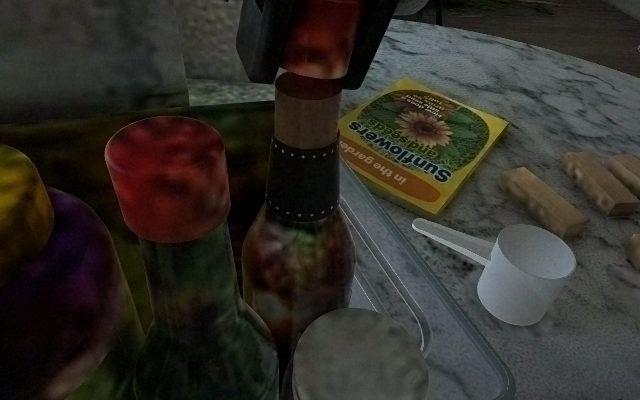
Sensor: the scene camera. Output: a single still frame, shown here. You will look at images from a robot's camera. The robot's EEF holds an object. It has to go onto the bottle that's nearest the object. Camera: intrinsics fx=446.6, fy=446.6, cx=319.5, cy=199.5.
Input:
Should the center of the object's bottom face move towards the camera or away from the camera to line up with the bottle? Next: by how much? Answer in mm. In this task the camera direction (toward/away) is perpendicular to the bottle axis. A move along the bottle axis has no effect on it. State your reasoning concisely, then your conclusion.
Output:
Lower end at (306, 61), bottle at (308, 83)
Gap along the axis ≈ 5.6 mm
Pushed straight on, it lands at (305, 78)
Its miss has a component of 4.4 px away from the camera
Scale that way ≈ 1.42 px/mm
Offset = 4.4 / 1.42 = 3.1 mm
Final answer: 3.1 mm towards

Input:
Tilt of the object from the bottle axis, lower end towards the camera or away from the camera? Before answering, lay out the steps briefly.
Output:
Lower end at (306, 61)
10 mm back along its center line: (313, 29)
If it were straight, that would be at (308, 29)
The difference has a component of 1.1 px away from the camera
At about 1.22 px/mm, that's 1.1 / 1.22 = 0.9 mm
Its upper end leans asin(0.9 / 10) = 5° that way, so its lower end points towards the camera
Final answer: towards

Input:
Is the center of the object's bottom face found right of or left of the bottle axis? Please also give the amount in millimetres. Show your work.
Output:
Lower end at (306, 61), bottle at (308, 83)
Gap along the axis ≈ 5.6 mm
Pushed straight on, it lands at (305, 78)
Its miss has a component of 3.1 px left
Scale that way ≈ 3.18 px/mm
Offset = 3.1 / 3.18 = 1.0 mm
Final answer: 1.0 mm left

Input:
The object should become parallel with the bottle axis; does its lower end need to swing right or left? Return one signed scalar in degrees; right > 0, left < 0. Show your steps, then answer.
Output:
Lower end at (306, 61)
10 mm back along its center line: (313, 29)
If it were straight, that would be at (308, 29)
The difference has a component of 5.2 px right
At about 3.39 px/mm, that's 5.2 / 3.39 = 1.5 mm
Its upper end leans asin(1.5 / 10) = 9° that way, so its lower end points left
Final answer: 9
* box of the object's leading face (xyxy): [265, 46, 346, 79]
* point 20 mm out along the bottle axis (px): (312, 17)
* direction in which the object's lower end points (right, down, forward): [-0.22, 0.80, 0.56]
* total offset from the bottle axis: 3.2 mm
